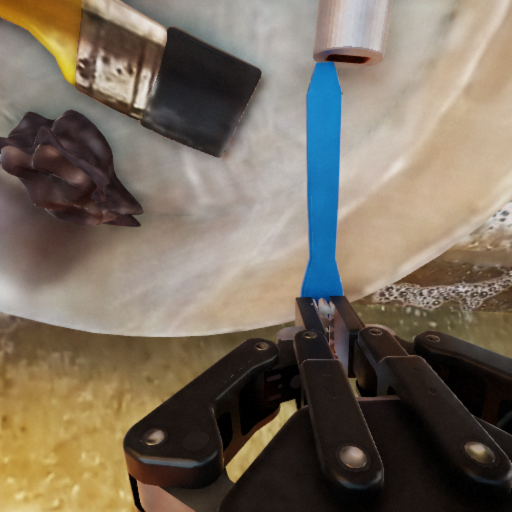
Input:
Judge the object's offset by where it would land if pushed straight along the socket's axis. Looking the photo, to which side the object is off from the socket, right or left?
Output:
Left

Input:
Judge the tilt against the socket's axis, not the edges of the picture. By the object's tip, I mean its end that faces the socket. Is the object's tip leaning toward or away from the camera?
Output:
It's leaning away from the camera.

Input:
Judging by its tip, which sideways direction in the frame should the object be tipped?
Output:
Right

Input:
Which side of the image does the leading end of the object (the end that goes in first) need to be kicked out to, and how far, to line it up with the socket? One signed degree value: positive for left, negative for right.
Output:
-7°
